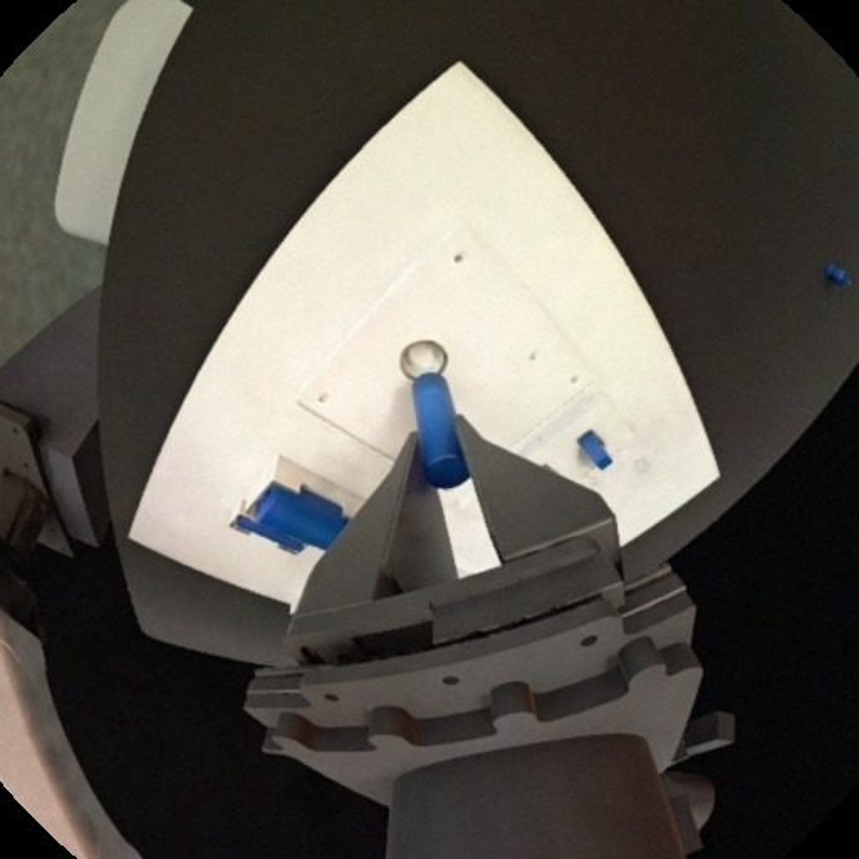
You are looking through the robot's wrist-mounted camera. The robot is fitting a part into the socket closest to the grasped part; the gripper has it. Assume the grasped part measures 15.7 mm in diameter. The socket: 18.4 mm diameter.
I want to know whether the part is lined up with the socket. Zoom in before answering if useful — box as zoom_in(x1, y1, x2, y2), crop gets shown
zoom_in(340, 300, 540, 500)
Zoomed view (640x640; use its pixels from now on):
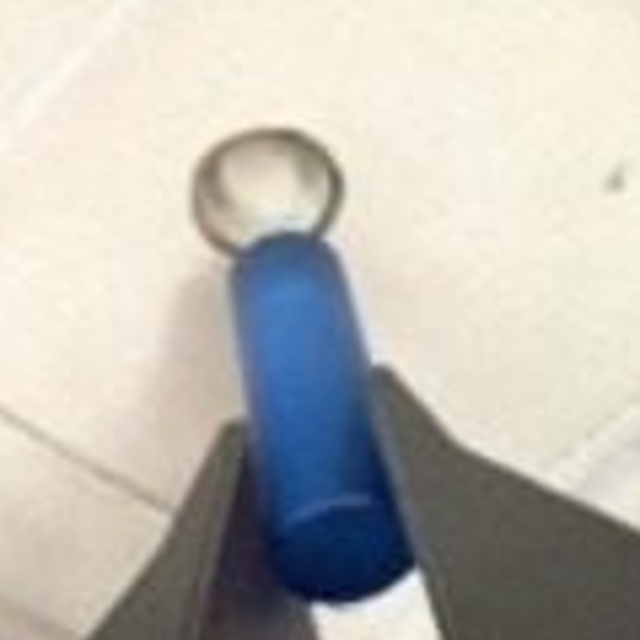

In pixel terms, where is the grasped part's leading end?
x=285, y=280

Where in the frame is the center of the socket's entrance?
x=264, y=195

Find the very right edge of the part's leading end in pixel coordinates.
x=344, y=267

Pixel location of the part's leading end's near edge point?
x=275, y=230

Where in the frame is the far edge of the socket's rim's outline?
x=276, y=249

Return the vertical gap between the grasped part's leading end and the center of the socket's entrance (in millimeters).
18.8

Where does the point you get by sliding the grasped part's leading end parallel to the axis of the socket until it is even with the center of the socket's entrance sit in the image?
x=269, y=206

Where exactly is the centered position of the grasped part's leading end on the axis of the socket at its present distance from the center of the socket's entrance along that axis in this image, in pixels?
x=280, y=269

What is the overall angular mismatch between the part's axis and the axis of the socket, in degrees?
1
